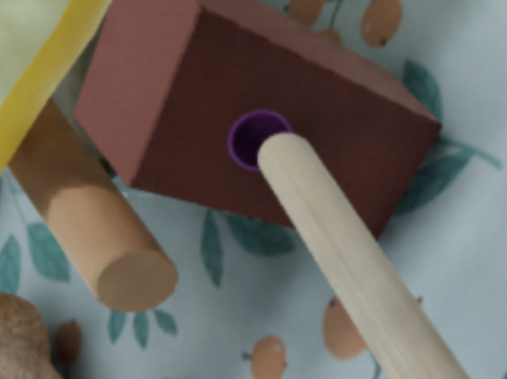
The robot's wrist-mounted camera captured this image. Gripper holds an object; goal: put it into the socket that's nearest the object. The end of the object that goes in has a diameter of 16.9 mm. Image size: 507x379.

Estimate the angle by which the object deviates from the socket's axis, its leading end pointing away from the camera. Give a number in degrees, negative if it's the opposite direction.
9.4

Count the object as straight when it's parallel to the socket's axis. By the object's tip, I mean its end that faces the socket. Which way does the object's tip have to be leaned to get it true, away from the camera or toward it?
Toward

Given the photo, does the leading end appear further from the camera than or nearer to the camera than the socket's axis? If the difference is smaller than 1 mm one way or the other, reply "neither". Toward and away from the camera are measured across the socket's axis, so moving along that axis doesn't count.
Nearer

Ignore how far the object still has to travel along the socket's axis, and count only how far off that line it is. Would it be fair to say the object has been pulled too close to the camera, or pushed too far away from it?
pulled
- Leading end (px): (286, 158)
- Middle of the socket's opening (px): (261, 141)
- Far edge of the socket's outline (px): (278, 160)
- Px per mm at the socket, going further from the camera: 2.8
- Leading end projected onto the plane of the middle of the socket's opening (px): (255, 122)
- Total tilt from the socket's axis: 10.7 deg
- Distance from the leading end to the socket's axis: 7 mm
